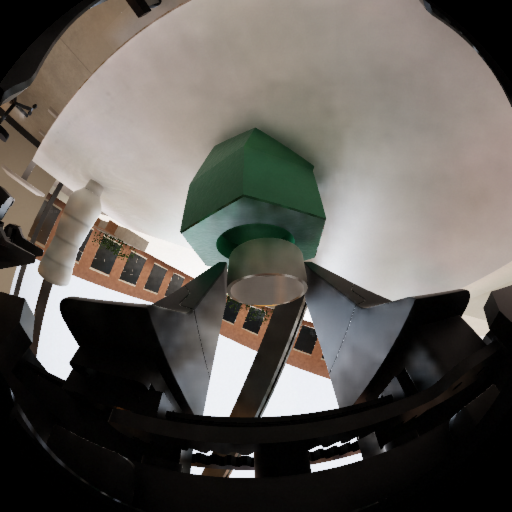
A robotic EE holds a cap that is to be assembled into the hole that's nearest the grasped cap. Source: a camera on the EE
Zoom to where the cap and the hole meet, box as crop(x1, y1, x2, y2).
crop(200, 170, 350, 320)
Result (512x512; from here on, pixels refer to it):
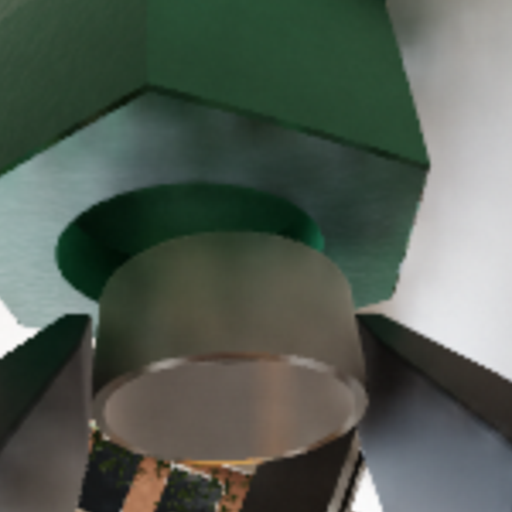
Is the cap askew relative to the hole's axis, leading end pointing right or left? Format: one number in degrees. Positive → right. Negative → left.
1
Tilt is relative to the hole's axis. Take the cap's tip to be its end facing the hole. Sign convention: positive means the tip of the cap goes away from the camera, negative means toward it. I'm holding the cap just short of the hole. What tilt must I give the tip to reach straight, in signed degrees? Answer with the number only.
-6
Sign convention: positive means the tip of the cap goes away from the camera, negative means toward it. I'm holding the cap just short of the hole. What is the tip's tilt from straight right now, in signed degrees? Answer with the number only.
6
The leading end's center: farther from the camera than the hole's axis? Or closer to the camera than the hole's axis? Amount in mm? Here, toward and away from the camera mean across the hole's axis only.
Farther, 4.1 mm
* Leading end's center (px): [226, 300]
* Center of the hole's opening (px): [190, 261]
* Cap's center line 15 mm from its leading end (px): [228, 390]
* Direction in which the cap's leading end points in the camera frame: [0.00, -0.84, 0.54]
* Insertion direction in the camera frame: [-0.03, -0.89, 0.45]
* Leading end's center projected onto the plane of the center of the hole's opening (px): [224, 272]
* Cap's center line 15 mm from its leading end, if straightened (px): [231, 394]
